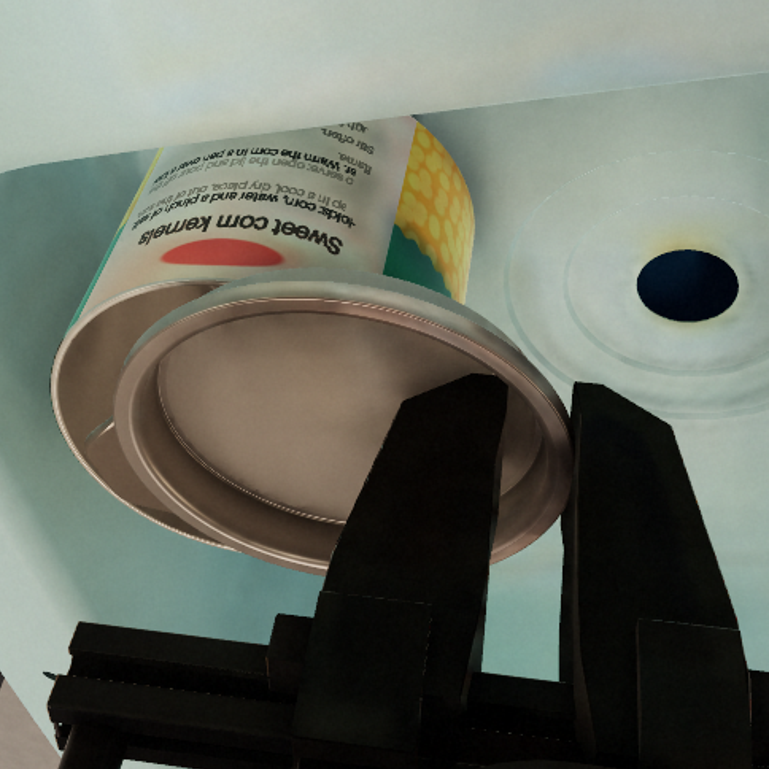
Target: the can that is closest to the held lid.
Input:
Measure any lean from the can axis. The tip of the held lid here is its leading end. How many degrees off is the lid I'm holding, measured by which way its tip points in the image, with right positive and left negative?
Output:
-2°

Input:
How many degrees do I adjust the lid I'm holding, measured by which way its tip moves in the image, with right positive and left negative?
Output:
2°

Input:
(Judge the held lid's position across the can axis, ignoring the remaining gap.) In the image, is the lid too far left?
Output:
No

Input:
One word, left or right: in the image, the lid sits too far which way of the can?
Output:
right

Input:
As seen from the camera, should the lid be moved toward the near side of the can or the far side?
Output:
far

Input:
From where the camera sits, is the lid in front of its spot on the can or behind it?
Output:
in front

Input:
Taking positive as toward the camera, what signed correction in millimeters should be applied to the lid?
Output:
-17.1 mm

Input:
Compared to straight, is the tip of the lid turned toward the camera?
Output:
Yes

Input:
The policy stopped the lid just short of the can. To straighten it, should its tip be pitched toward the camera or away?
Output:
Its tip should be pitched away from the camera.

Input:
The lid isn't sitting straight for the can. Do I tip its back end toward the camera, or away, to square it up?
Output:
Toward
